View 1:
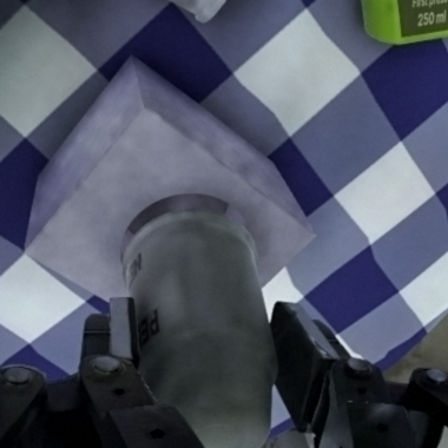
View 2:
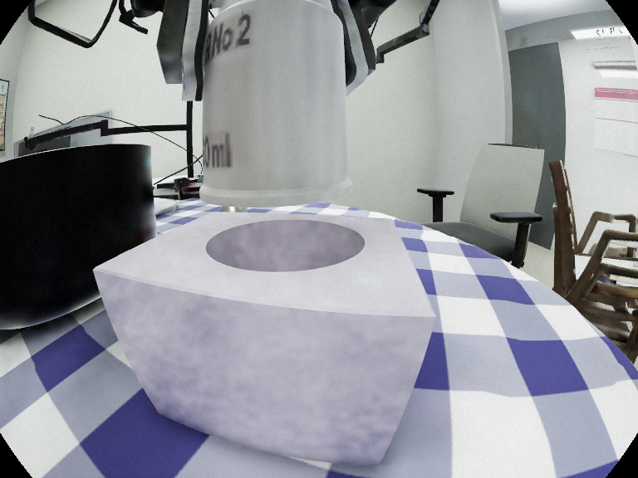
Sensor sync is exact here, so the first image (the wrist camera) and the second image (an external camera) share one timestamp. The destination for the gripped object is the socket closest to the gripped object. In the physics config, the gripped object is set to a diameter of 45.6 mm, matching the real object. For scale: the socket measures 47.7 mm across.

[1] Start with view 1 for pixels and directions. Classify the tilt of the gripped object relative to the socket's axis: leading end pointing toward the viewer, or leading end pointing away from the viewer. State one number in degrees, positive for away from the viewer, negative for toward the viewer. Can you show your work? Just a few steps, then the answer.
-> Leading end at (190, 265)
50 mm back along its center line: (206, 379)
If it were straight, that would be at (213, 373)
The difference has a component of 5.2 px away from the viewer
At about 2.49 px/mm, that's 5.2 / 2.49 = 2.1 mm
Its back end leans asin(2.1 / 50) = 2° that way, so its leading end points toward the viewer
Answer: -2
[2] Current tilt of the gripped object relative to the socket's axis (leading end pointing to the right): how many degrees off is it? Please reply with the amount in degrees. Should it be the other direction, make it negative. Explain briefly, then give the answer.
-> Leading end at (190, 265)
50 mm back along its center line: (206, 379)
If it were straight, that would be at (213, 373)
The difference has a component of 8.4 px to the left
At about 3.73 px/mm, that's 8.4 / 3.73 = 2.3 mm
Its back end leans asin(2.3 / 50) = 3° that way, so its leading end points to the right
Answer: 3
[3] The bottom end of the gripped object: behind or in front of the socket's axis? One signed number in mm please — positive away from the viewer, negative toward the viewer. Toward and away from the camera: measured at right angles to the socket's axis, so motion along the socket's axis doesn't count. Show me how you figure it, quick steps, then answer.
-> View 1: leading end at (190, 265), socket at (186, 251)
View 2: leading end at (276, 189), socket at (285, 238)
Let g be the gap along the axis, d the offset away from view 1's camera, and s the offset to the right in view 1
s ≈ 0.2 mm
In view 1 it looks 4.7 mm out along the axis: 0.57 g + 0.82 d = 4.7
In view 2 it looks 14.9 mm out along the axis: 0.95 g - 0.25 d + 0.18 s = 14.9
Solving: g = 14.5 mm, d = -4.3 mm
Answer: -4.3
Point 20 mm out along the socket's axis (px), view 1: (194, 285)
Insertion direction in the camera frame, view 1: [0.02, -0.52, 0.85]
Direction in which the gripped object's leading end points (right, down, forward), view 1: [0.05, -0.56, 0.82]
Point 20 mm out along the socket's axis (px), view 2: (283, 171)
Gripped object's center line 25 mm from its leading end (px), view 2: (274, 106)
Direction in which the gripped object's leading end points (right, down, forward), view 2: [0.00, 0.93, 0.37]
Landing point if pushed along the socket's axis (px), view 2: (277, 234)
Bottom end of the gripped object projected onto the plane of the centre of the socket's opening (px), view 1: (184, 241)
